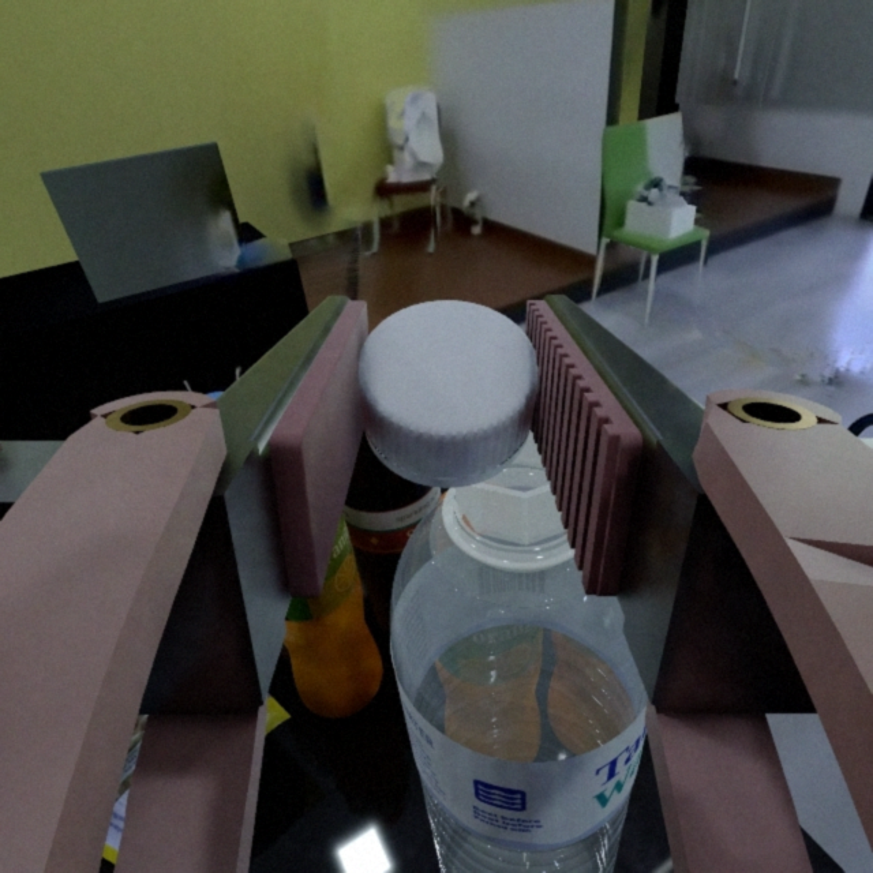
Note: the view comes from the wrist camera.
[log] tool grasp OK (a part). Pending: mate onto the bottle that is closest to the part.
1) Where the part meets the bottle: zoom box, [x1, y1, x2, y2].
[220, 180, 690, 650]
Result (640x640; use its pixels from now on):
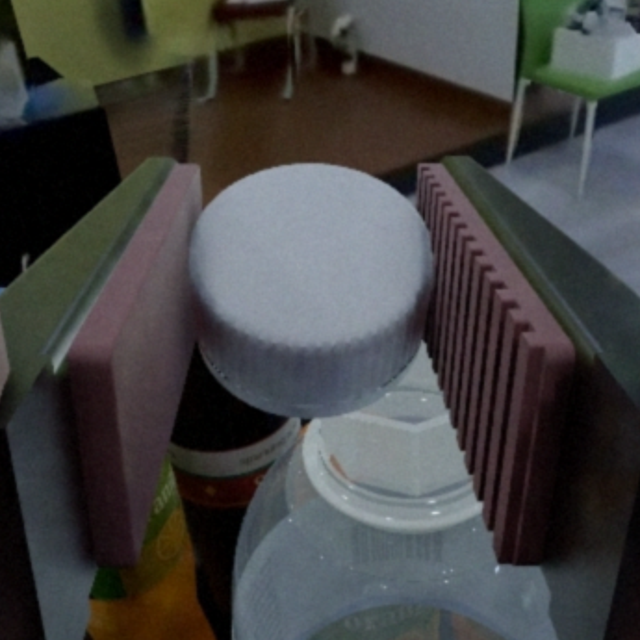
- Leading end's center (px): (309,320)
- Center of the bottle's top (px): (407,370)
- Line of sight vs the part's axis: 37 deg
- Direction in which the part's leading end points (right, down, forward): [0.01, 0.57, 0.82]
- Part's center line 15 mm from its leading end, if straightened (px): (299,219)
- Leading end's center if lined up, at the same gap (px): (407,321)
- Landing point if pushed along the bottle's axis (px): (313,368)
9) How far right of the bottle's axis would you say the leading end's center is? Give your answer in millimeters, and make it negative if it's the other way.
-13
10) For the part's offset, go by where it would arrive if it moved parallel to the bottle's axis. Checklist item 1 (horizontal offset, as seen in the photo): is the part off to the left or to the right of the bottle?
Left
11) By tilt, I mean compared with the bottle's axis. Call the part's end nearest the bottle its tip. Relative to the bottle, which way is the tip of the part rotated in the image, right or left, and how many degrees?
Left, 5 degrees
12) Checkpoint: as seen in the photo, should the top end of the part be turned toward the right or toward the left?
left
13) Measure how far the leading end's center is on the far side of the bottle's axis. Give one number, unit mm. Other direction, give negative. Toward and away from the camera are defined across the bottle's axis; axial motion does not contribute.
2
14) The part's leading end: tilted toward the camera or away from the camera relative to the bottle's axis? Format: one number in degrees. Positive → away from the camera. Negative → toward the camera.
19
